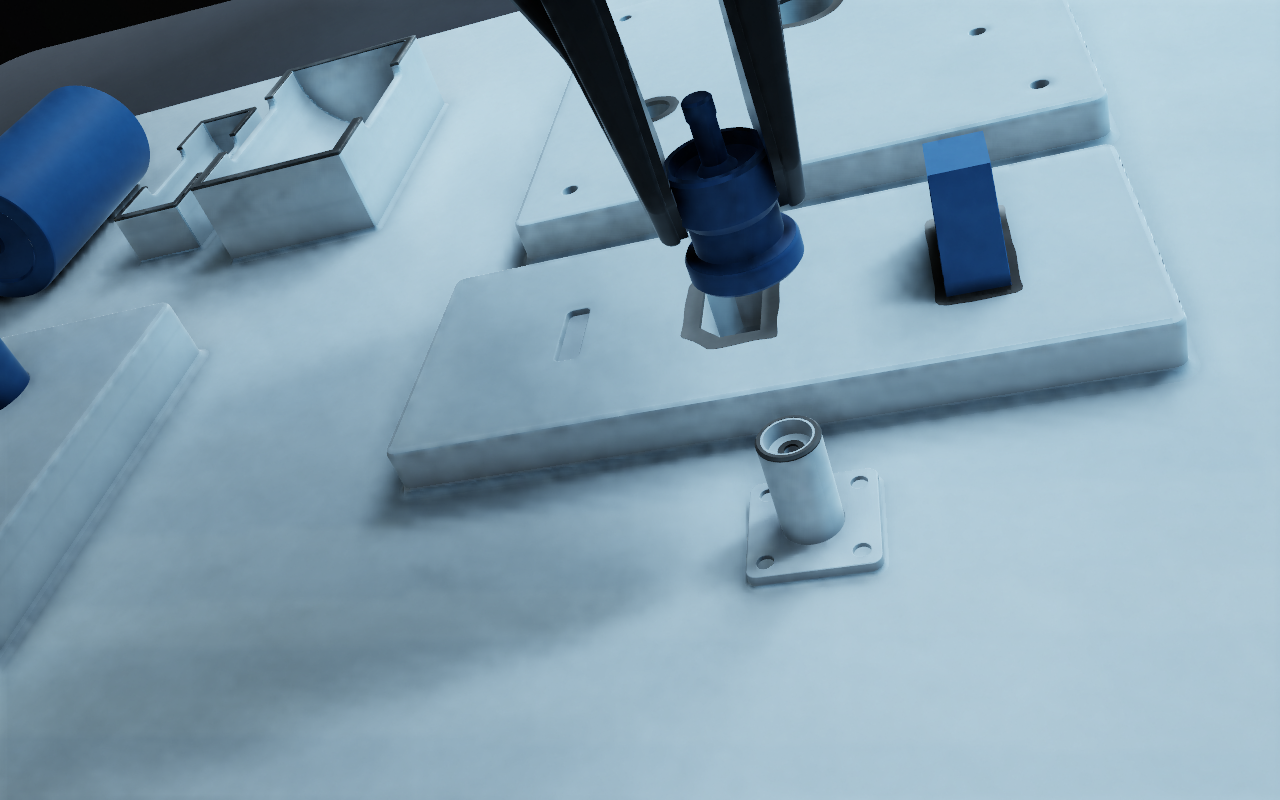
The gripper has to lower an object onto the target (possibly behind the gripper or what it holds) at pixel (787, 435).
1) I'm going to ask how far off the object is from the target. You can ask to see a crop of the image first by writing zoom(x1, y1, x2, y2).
zoom(520, 20, 1120, 620)
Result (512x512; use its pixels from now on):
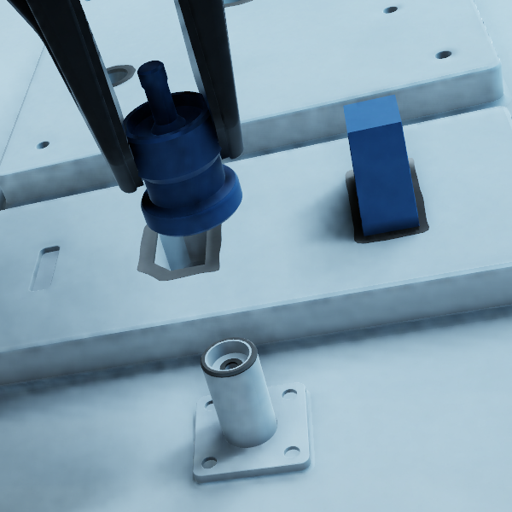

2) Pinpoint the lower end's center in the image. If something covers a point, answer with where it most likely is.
(194, 208)

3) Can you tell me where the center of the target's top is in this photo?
(228, 354)

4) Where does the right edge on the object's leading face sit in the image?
(242, 193)

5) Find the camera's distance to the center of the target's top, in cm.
14.7 cm

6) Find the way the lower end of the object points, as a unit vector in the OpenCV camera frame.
[0.31, 0.75, 0.58]

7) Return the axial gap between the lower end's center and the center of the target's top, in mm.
21.4

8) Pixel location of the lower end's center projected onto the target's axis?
(191, 234)

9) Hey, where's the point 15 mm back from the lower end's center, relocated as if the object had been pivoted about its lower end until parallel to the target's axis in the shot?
(165, 111)

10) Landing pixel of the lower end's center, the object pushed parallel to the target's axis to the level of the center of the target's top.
(229, 327)

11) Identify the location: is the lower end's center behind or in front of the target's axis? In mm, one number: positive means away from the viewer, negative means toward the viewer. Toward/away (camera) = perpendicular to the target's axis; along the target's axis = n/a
6.1

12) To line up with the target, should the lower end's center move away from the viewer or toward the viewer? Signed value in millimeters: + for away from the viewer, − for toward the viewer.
-6.1

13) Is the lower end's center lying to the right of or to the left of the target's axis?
right

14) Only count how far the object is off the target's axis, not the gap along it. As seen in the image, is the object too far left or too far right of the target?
Too far right
